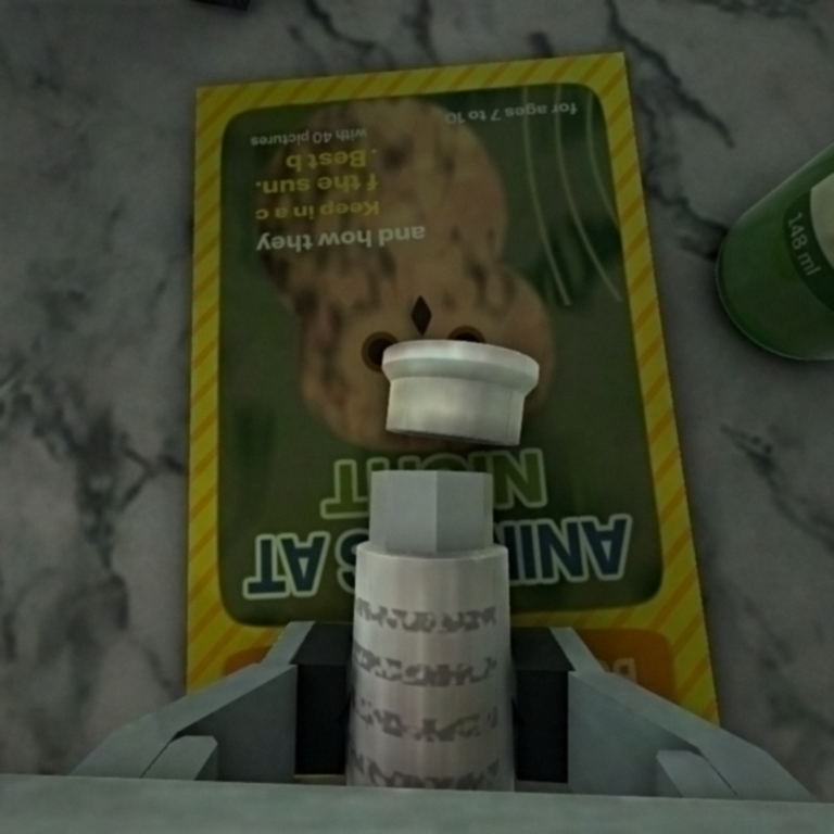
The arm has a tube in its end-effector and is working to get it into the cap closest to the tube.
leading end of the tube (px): [432, 472]
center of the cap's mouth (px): [451, 438]
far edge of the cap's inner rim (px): [450, 440]
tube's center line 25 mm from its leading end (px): [431, 607]
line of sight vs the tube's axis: 88°
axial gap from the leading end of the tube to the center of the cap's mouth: 7.6 mm
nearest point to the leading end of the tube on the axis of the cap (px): [447, 472]
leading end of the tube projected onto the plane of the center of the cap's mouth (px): [436, 434]
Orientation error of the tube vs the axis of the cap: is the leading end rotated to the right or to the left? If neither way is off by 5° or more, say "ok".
left
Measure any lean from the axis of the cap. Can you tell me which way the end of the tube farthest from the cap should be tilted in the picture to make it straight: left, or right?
Left
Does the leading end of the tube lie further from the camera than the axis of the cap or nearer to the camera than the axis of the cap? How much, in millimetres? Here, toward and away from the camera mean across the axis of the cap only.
Can't tell exactly from this view: somewhere between 20.0 mm nearer and 2.0 mm further. I'd look again from closer, or from another side.
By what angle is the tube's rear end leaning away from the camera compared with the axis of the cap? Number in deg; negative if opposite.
-5
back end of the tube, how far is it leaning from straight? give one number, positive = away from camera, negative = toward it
-5°
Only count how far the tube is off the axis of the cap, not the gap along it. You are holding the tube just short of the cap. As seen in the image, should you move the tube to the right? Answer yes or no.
Yes
